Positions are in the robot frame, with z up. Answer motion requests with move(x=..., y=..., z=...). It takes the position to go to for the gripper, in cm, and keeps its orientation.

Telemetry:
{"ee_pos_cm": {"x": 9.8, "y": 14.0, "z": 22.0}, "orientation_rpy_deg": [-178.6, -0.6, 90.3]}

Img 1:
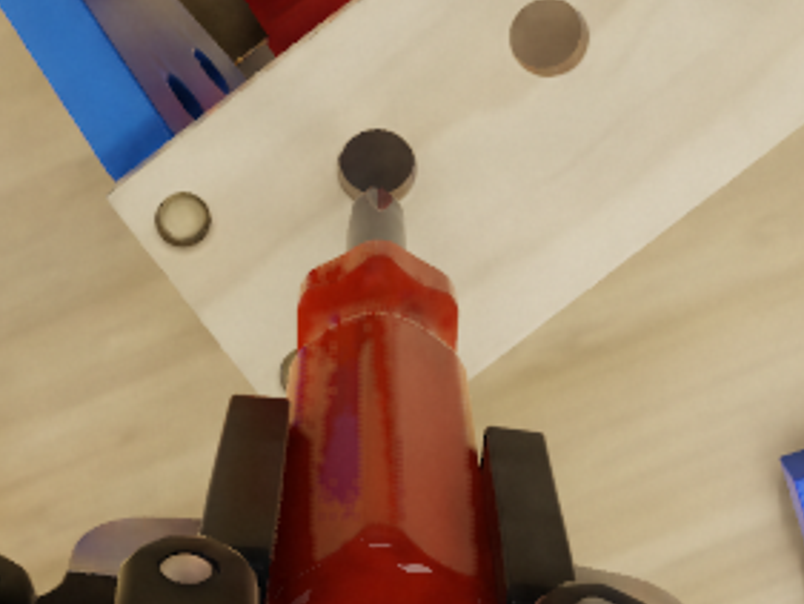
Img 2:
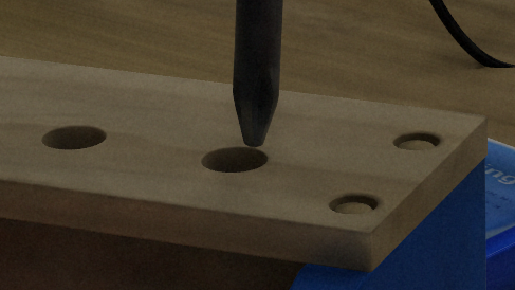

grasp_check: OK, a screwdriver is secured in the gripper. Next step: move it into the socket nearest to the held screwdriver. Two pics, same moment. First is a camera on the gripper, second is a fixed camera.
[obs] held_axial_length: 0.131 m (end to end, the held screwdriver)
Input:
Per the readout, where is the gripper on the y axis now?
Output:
14.0 cm
